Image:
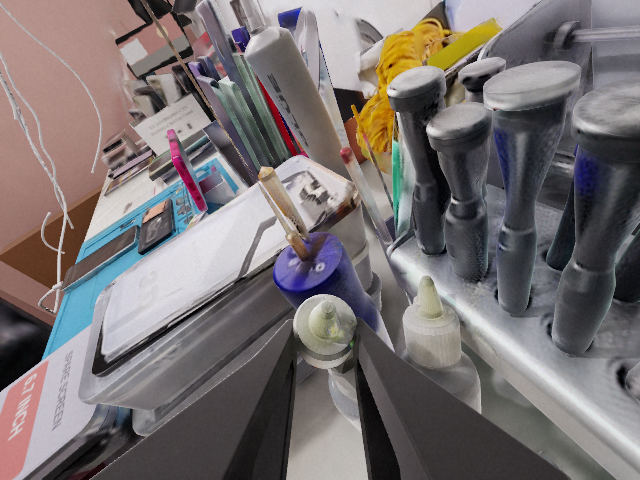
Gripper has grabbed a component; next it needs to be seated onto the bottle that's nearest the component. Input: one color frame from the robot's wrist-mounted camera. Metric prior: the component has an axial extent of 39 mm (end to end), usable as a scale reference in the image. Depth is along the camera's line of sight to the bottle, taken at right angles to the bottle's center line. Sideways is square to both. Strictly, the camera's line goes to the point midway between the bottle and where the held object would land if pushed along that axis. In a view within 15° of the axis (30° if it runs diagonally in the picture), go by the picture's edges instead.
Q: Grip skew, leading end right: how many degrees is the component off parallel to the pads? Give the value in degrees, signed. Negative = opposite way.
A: -1
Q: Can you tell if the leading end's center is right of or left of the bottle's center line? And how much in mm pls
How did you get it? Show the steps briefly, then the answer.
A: Leading end at [323, 339], bottle at [342, 356]
Gap along the axis ≈ 16.0 mm
Pushed straight on, it lands at [338, 355]
Its miss has a component of 3.3 px left
Scale that way ≈ 2.36 px/mm
Offset = 3.3 / 2.36 = 1.4 mm
=> Left, 1.4 mm
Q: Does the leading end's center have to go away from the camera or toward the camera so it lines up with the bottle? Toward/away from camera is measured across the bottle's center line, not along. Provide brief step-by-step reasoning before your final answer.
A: Leading end at [323, 339], bottle at [342, 356]
Gap along the axis ≈ 16.0 mm
Pushed straight on, it lands at [338, 355]
Its miss has a component of 3.4 px away from the camera
Scale that way ≈ 2.09 px/mm
Offset = 3.4 / 2.09 = 1.6 mm
=> Toward
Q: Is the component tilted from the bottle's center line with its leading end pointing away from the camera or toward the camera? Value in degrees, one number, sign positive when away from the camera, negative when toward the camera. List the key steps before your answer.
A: Leading end at [323, 339]
30 mm back along its center line: [324, 315]
If it were straight, that would be at [288, 299]
The difference has a component of 29.1 px toward the camera
At about 2.32 px/mm, that's 29.1 / 2.32 = 12.5 mm
Its tail end leans asin(12.5 / 30) = 25° that way, so its leading end points away from the camera
=> 25
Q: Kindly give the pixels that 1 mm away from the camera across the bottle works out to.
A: 2.1
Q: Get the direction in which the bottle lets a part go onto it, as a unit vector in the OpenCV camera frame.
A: [0.40, 0.66, 0.63]
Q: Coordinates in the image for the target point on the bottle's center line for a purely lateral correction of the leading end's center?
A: [328, 339]
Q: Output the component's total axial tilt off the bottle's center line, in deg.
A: 27°
